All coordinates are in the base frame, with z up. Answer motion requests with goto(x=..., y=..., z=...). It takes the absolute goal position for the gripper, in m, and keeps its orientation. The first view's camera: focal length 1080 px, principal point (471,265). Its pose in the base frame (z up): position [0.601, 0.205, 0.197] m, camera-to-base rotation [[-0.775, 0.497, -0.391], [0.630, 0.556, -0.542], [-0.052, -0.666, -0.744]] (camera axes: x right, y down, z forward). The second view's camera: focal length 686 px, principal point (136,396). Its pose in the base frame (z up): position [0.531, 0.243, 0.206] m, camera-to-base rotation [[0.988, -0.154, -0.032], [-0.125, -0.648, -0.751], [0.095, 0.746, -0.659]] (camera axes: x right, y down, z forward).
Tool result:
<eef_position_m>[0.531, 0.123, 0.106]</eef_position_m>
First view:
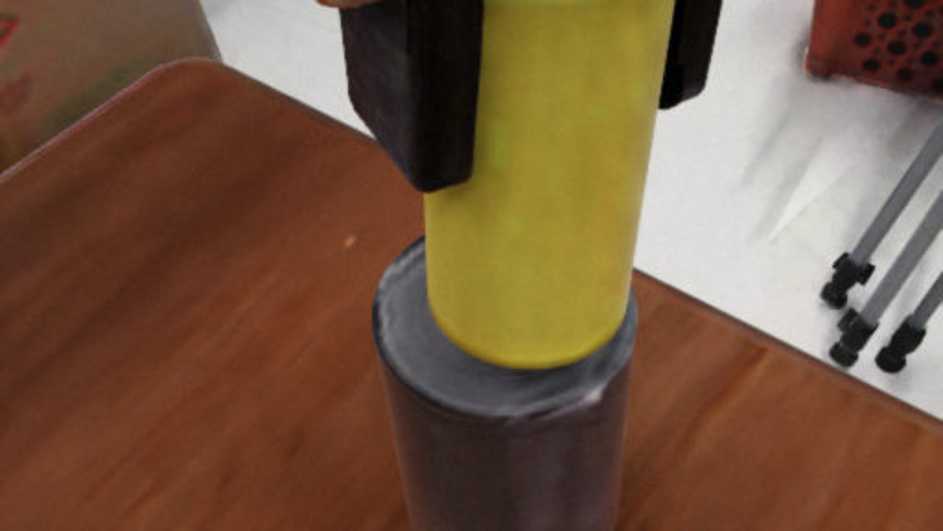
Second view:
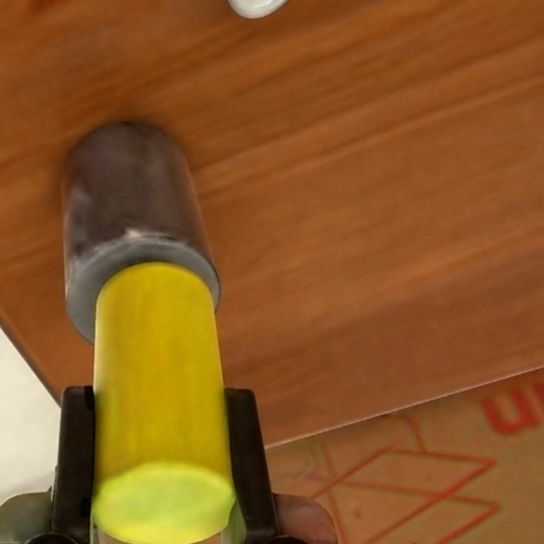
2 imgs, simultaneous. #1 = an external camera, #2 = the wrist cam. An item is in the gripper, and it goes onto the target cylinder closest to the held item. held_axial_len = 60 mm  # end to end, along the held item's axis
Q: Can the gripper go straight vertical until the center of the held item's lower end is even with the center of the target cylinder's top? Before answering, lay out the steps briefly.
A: Now at [0.531, 0.123, 0.106]
Move by [0.000, 0.000, -0.012]
x: 0.531 + 0.000 = 0.531
y: 0.123 + 0.000 = 0.123
z: 0.106 - 0.012 = 0.094
Answer: goto(x=0.531, y=0.123, z=0.094)
